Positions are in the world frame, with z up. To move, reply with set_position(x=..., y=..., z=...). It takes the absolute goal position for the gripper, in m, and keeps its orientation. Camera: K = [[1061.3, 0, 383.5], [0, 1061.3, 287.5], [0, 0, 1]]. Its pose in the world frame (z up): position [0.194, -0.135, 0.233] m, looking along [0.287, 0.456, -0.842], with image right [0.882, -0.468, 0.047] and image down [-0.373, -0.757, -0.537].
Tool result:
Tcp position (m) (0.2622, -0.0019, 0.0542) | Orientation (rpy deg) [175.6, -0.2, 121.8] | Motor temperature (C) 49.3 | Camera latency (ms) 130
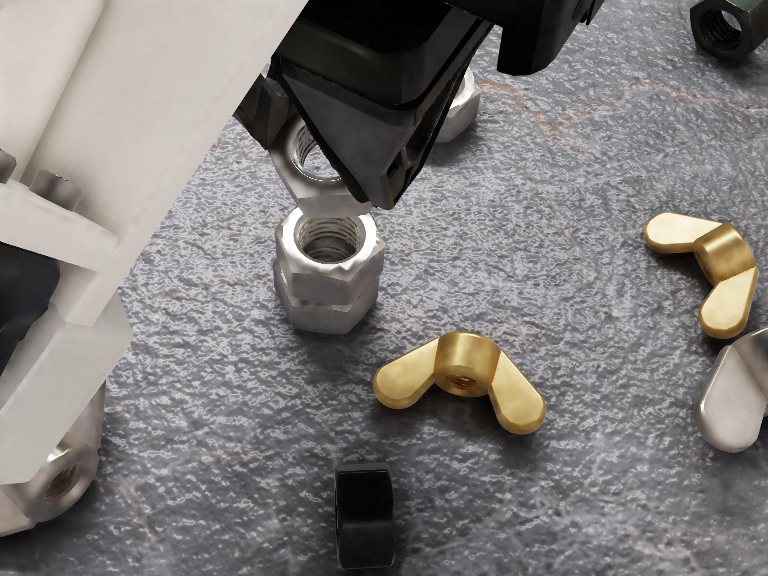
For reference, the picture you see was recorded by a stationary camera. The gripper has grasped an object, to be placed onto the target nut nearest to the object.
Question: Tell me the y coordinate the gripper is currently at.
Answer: -0.0019

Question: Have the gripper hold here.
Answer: set_position(x=0.2622, y=-0.0019, z=0.0542)
